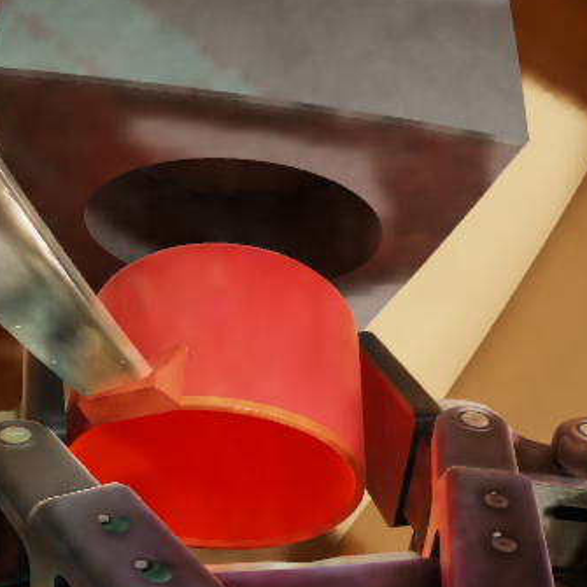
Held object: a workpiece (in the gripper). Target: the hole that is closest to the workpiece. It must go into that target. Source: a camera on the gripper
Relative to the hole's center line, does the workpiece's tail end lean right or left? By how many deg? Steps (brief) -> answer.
Leading end at [223, 323]
30 mm back along its center line: [211, 461]
If it were straight, that would be at [209, 478]
The difference has a component of 0.3 px right
At about 5.63 px/mm, that's 0.3 / 5.63 = 0.1 mm
Its tail end leans asin(0.1 / 30) = 0° that way
So: 0 deg
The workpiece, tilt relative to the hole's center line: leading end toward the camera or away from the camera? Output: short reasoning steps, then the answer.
If it were straight, the workpiece would be seen about 71° from end-on
It's seen about 52° from end-on
Its tail end leans 71 - 52 = 19° toward the camera, so its leading end points away from the camera
So: Away
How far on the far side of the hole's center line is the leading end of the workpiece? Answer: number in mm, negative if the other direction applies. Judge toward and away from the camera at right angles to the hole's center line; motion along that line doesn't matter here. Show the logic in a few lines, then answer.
Leading end at [223, 323], hole at [232, 233]
Gap along the axis ≈ 11.3 mm
Pushed straight in, it lands at [227, 269]
Its miss has a component of 36.3 px away from the camera
Scale that way ≈ 2.18 px/mm
Offset = 36.3 / 2.18 = 16.7 mm
So: +16.7
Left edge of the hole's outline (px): [85, 223]
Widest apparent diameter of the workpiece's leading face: 252 px
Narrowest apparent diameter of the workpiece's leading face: 155 px
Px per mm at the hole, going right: 5.6
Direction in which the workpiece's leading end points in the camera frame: [0.17, -0.77, 0.61]
